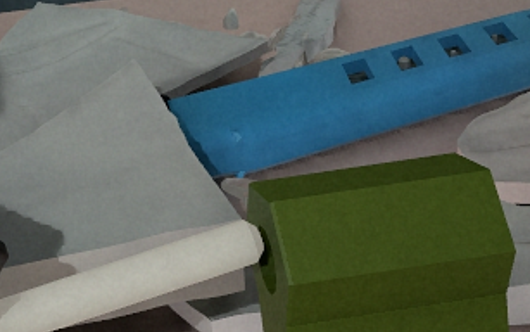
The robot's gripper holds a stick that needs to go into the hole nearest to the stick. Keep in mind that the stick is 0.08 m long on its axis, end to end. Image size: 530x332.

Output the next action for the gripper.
Tilt the stick's back end 9° toward the top of the picture, pivoting on its leading end. Move the stick 0.004 m toward the bottom of the picture. Then guide it straight in.
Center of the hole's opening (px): x=266, y=260
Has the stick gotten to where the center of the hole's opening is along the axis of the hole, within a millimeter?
Yes
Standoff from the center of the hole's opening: 0.001 m
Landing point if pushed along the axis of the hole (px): x=262, y=237
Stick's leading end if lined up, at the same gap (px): x=262, y=260
